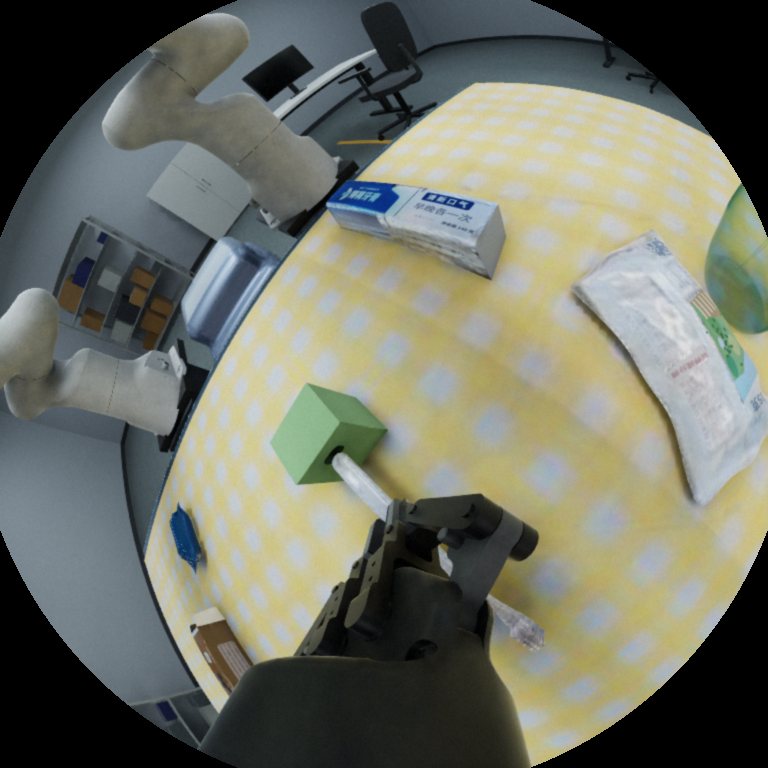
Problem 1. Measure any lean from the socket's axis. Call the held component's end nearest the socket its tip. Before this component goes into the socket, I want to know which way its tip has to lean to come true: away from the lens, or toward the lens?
Away from the lens
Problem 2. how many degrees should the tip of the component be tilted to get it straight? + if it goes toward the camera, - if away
-3°
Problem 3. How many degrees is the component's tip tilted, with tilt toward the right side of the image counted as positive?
-2°
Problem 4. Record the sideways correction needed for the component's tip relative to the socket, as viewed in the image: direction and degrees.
Right, 2°
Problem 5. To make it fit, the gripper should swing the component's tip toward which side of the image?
Right
